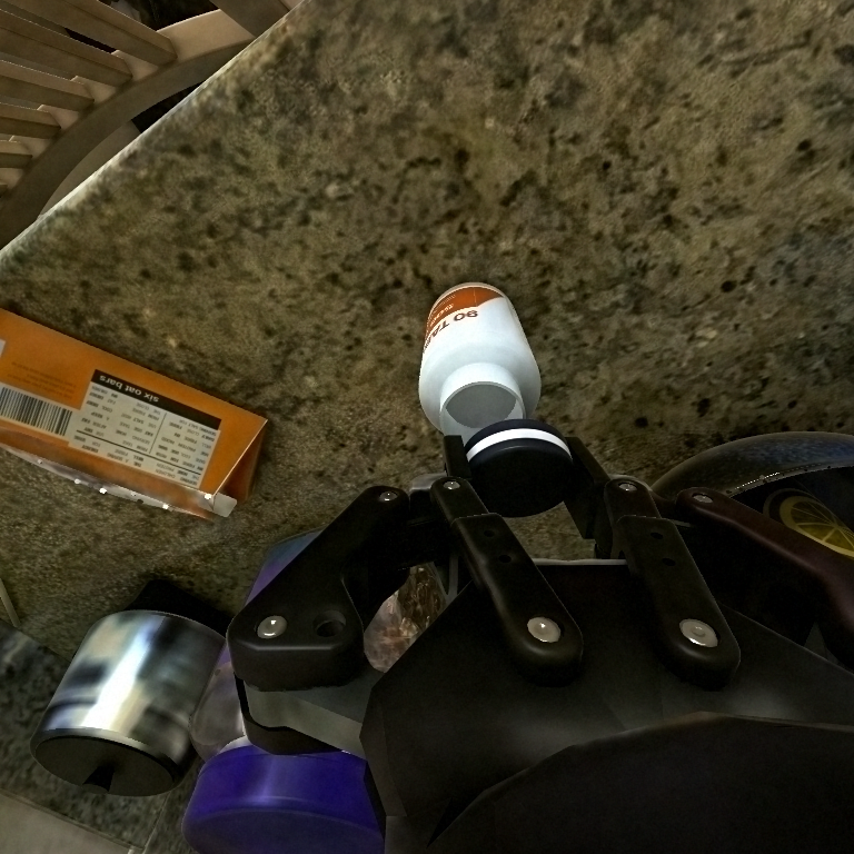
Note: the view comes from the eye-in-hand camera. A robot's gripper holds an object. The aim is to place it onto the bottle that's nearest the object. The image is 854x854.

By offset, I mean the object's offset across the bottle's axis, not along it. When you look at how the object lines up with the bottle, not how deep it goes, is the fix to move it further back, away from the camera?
No
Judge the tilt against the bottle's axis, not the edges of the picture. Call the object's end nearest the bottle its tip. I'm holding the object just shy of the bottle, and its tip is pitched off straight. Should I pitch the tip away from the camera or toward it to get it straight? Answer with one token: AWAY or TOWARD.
AWAY
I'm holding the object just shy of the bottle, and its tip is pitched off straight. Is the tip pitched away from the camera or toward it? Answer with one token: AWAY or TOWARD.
TOWARD
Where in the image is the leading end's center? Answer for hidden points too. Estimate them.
(513, 456)
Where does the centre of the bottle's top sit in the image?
(482, 419)
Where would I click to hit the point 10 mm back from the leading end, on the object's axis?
(517, 477)
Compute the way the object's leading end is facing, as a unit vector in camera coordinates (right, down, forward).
[0.00, -0.69, 0.72]
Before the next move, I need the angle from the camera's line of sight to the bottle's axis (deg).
31 degrees
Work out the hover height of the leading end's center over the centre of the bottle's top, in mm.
4.2 mm
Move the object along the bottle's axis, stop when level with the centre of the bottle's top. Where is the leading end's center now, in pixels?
(512, 450)
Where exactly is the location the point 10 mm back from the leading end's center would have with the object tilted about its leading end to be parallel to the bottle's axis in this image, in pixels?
(517, 473)
